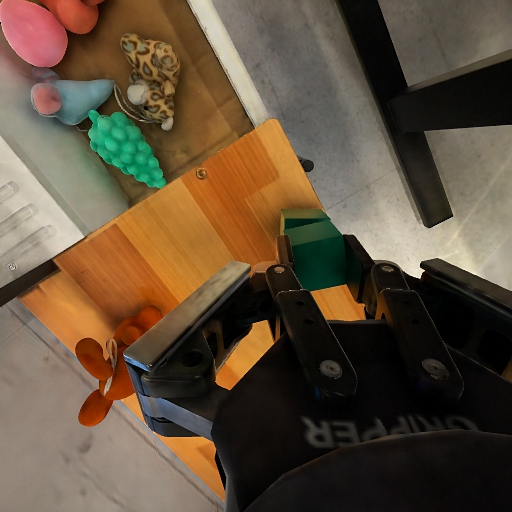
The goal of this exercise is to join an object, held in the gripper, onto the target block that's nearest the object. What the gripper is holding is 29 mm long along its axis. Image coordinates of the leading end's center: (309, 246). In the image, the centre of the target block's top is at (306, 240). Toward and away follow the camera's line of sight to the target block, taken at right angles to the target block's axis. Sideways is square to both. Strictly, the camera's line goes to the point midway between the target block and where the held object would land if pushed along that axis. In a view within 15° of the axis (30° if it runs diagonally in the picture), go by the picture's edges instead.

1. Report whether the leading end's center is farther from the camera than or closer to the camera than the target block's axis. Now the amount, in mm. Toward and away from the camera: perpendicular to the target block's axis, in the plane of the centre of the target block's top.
2 mm farther

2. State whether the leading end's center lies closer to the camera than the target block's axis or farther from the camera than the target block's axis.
farther

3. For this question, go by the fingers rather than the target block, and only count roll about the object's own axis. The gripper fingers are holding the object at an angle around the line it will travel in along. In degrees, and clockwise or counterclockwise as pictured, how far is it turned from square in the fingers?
12 degrees, counterclockwise

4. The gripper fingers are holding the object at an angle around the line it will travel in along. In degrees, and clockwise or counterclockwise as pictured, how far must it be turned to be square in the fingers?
12 degrees, clockwise

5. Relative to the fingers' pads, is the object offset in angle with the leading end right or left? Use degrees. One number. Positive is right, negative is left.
-1

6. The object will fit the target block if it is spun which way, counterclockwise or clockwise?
clockwise
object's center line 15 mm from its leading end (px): (314, 255)
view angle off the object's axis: 23°
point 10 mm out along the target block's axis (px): (308, 246)
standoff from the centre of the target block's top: 7 mm
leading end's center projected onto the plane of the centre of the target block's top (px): (307, 242)
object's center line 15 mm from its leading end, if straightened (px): (314, 255)
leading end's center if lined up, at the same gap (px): (308, 244)
